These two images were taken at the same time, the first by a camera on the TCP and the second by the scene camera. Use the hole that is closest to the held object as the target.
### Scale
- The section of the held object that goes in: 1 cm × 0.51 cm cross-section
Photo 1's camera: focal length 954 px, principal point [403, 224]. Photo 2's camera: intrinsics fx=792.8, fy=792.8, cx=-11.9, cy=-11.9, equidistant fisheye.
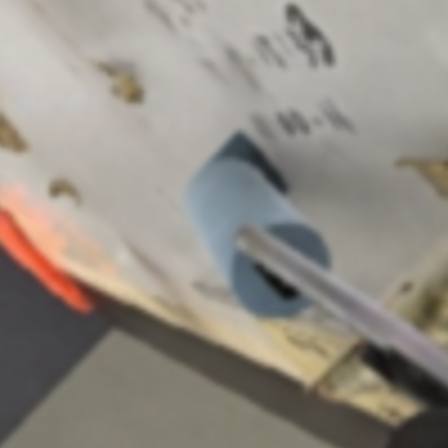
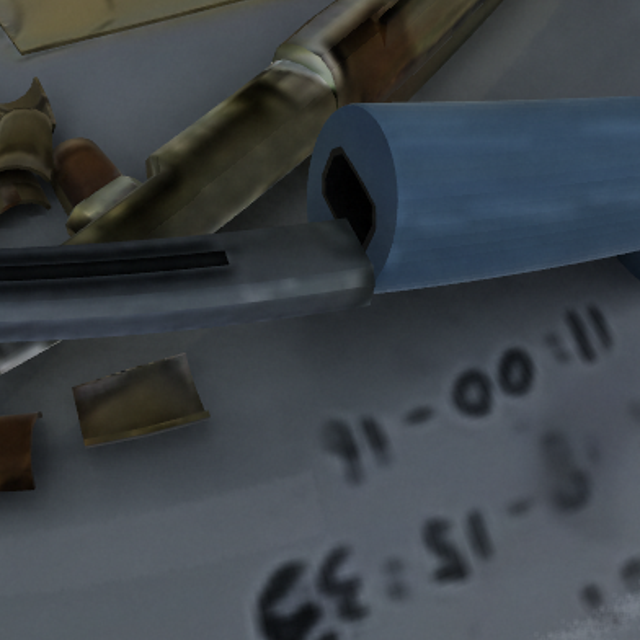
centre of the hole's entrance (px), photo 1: [281, 271]
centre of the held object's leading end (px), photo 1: [257, 245]
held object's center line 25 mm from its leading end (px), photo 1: [315, 284]
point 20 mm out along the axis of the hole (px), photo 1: [311, 311]
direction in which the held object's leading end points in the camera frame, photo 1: [-0.51, -0.24, 0.83]
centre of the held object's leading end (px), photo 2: [355, 261]
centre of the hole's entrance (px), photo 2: [347, 199]
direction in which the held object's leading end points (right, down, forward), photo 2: [1.00, -0.06, -0.06]
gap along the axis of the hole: 3 mm
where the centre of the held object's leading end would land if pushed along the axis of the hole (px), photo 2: [378, 259]
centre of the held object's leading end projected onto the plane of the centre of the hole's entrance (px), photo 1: [254, 240]
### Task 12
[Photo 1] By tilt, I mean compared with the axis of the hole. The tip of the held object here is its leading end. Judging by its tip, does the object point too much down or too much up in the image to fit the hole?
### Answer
down
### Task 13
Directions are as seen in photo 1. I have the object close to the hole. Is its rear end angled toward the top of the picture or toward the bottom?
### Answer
Top
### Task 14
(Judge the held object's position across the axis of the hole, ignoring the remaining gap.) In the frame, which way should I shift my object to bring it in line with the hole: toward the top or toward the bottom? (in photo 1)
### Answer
bottom
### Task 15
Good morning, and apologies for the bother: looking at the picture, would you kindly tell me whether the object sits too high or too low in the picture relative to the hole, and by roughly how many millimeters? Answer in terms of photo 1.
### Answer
Too high, by 7 mm
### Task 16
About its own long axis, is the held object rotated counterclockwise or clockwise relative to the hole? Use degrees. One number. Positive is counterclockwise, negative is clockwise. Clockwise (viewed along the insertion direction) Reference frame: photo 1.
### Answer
8
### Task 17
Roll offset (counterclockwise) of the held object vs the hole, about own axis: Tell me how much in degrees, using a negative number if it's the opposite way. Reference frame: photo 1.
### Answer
8
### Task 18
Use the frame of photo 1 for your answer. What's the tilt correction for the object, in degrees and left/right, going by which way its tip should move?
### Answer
8° right
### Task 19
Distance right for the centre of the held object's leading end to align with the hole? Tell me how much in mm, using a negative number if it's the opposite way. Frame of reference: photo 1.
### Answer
5
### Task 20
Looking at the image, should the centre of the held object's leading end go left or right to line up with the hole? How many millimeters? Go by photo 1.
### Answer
5 mm right
